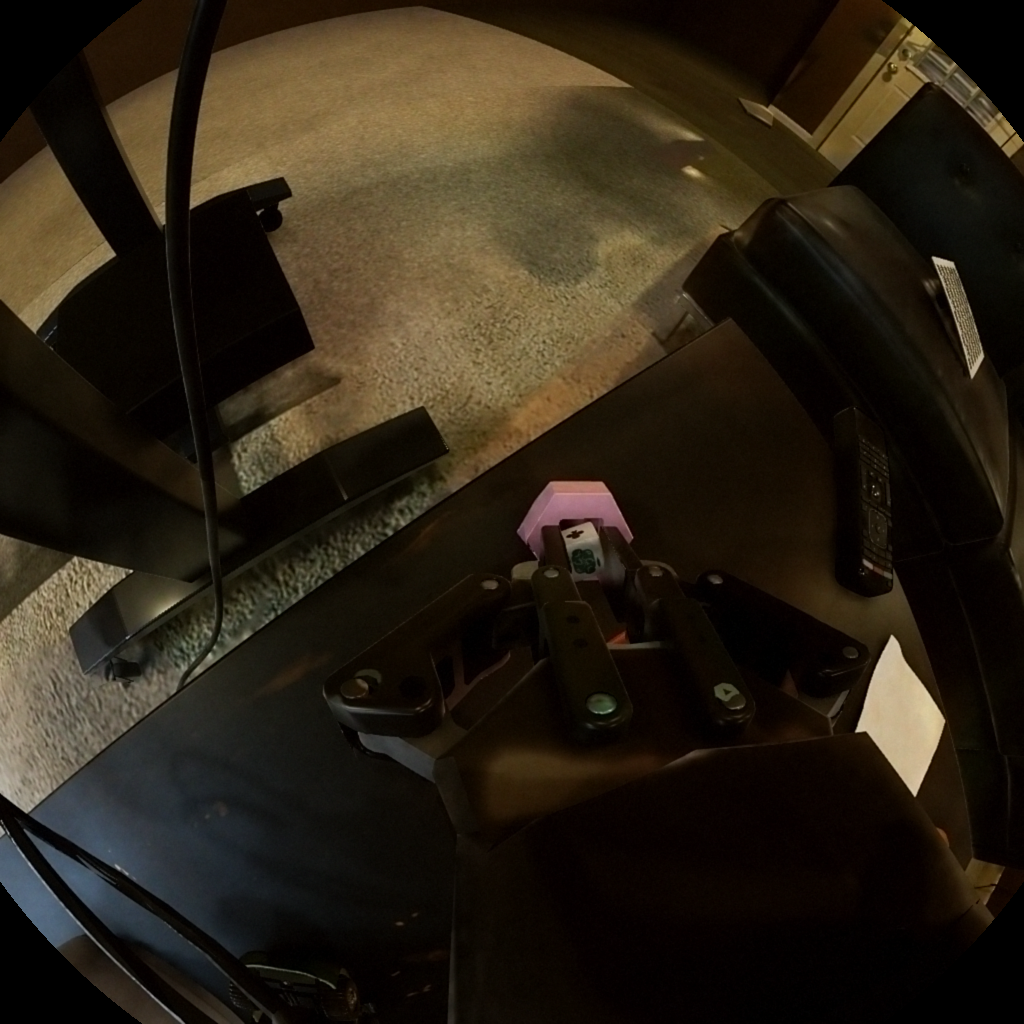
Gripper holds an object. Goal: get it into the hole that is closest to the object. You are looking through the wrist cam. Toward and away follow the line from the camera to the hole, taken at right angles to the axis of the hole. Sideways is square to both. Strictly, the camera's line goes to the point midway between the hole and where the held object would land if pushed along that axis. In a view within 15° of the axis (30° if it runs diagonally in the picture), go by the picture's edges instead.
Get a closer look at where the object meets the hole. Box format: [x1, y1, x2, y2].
[510, 490, 610, 590]
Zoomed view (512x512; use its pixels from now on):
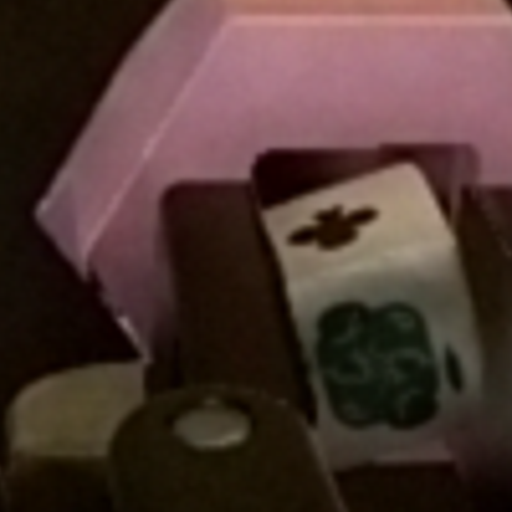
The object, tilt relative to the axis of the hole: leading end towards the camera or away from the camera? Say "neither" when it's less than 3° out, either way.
neither
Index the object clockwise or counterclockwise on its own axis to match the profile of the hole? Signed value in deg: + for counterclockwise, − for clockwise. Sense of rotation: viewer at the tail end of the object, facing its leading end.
-18
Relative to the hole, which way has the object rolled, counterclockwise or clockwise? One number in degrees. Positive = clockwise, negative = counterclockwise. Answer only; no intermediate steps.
-18
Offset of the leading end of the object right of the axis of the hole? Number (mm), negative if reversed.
-2.0
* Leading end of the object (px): (343, 275)
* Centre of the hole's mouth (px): (361, 253)
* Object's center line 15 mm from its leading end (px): (372, 361)
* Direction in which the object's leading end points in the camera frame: [-0.01, -0.36, 0.93]
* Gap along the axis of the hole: 2.0 mm
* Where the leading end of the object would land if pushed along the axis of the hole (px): (339, 265)
